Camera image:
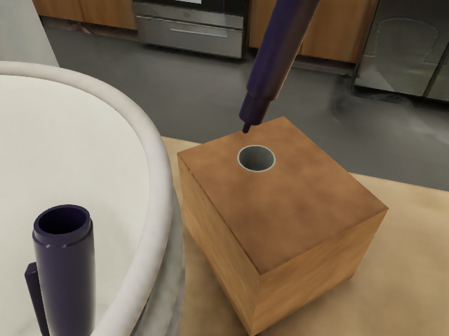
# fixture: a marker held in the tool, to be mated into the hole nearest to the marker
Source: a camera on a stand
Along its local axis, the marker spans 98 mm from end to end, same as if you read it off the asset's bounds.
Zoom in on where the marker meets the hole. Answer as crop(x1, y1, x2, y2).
crop(140, 30, 340, 230)
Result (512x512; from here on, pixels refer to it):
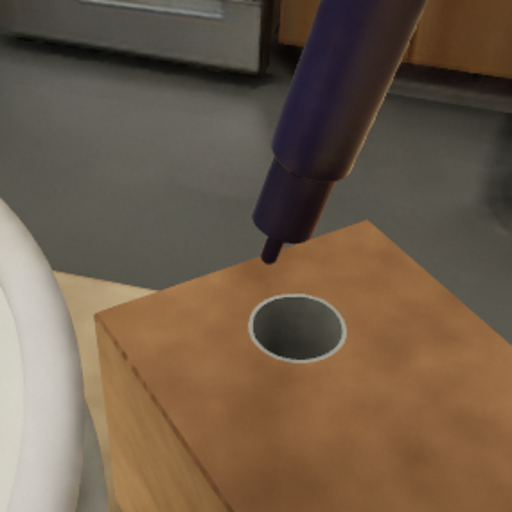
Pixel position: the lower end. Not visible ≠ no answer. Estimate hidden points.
(266, 262)
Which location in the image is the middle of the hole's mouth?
(297, 326)
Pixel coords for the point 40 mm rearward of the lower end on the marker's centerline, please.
(370, 10)
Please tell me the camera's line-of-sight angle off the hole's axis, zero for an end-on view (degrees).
48°
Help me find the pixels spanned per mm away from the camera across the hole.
4.2
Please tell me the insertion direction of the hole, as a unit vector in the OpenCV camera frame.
[-0.01, 0.72, 0.70]
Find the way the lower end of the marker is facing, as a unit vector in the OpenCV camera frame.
[-0.27, 0.69, 0.67]
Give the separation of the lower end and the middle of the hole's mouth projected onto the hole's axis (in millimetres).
11.9 mm
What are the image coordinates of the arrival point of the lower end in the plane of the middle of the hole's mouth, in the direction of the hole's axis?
(263, 321)
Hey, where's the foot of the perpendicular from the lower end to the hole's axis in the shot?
(302, 268)
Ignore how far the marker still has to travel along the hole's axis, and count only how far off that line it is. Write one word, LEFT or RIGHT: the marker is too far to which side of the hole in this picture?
LEFT
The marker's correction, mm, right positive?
5.5 mm
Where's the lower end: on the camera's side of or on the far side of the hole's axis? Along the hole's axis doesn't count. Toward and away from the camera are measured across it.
Far side
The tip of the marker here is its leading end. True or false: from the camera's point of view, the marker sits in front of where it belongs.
False
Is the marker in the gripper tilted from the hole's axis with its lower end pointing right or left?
Left
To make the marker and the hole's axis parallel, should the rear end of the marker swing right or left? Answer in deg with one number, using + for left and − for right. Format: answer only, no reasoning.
15
